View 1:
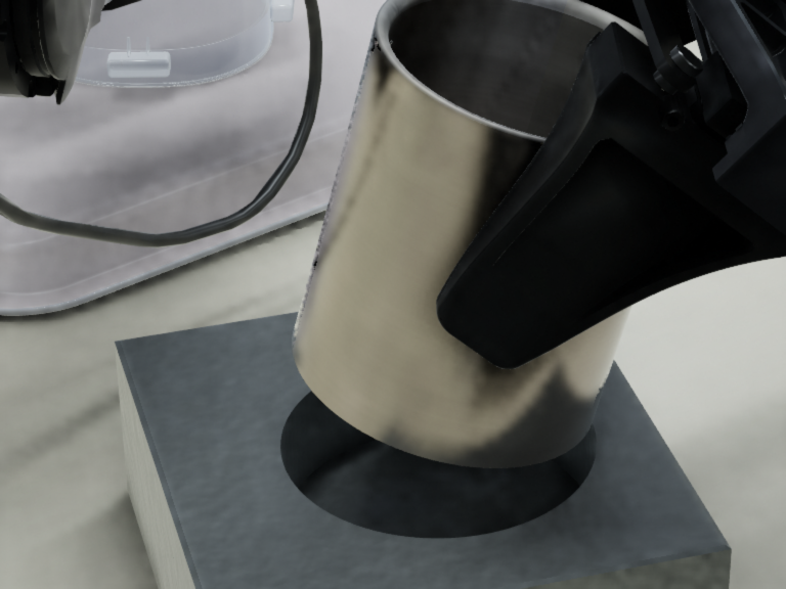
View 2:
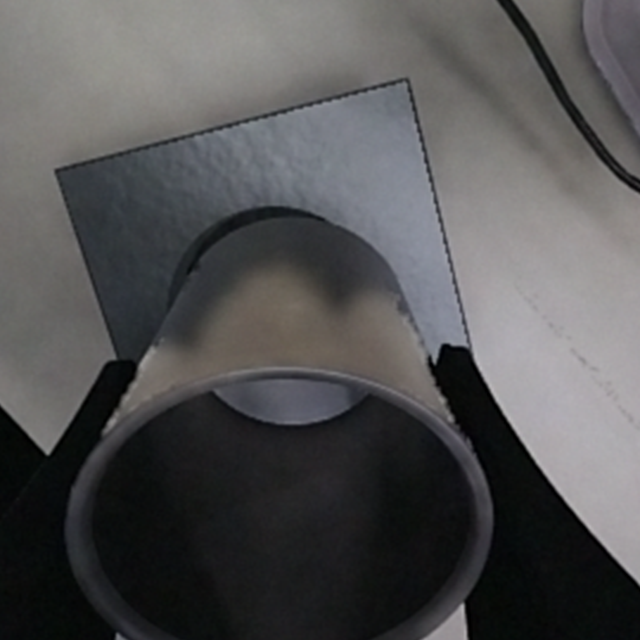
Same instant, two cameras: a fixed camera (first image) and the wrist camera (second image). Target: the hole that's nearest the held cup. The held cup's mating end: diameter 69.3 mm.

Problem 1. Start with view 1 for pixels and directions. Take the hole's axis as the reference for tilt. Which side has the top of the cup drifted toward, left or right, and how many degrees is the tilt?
Right, 15°

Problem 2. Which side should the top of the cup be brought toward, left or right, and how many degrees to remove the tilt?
Left, 15°

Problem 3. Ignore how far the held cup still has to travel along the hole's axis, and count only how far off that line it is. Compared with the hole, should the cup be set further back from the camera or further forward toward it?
Further forward

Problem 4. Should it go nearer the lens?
Yes

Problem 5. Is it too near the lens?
No

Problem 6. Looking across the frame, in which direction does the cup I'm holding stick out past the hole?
To the right.
